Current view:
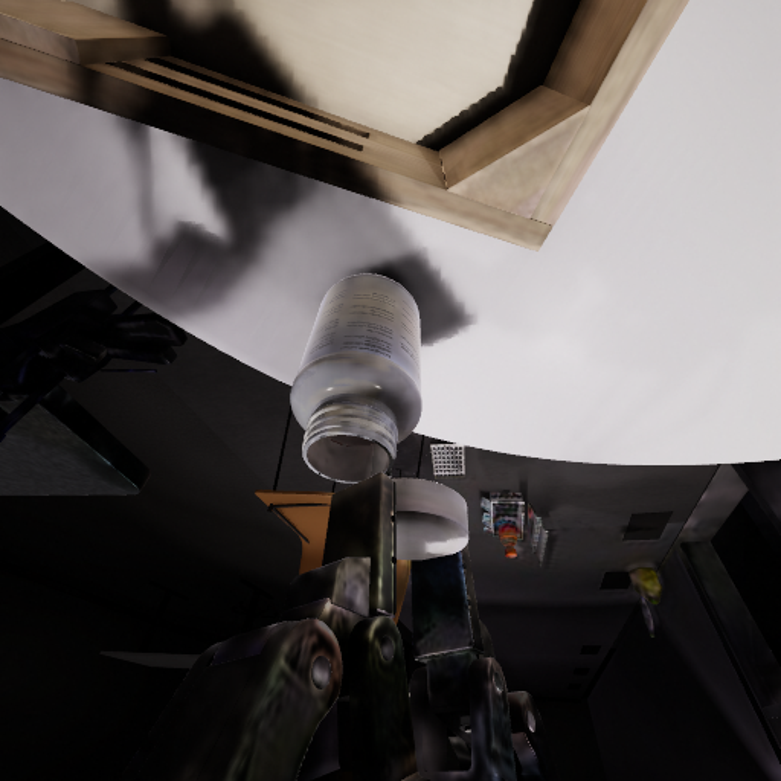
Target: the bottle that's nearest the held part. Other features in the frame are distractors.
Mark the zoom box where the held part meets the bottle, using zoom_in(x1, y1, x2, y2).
zoom_in(210, 300, 590, 680)
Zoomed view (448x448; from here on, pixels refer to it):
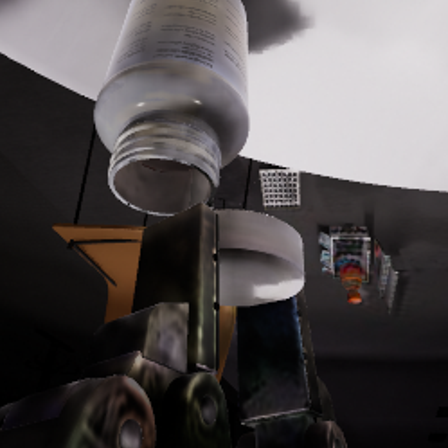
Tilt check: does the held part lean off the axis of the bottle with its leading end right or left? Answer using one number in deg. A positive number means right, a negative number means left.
1
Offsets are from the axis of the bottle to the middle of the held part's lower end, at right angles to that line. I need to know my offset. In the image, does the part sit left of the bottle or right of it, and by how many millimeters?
Right of it, 23.2 mm
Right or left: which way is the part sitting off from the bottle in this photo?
right
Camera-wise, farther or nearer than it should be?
Farther
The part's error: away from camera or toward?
Away from the camera.
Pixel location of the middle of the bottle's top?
(162, 188)
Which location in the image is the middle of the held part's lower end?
(233, 244)
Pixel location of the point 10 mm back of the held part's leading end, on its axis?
(232, 278)
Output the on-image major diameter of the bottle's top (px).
109 px
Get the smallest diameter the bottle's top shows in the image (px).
60 px
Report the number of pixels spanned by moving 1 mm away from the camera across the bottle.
1.7
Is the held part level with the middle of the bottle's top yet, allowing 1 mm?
no
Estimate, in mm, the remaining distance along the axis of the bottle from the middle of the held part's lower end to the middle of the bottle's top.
16.2 mm
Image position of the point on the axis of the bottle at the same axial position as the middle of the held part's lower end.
(155, 235)
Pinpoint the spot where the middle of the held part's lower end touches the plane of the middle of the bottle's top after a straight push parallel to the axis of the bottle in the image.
(234, 197)
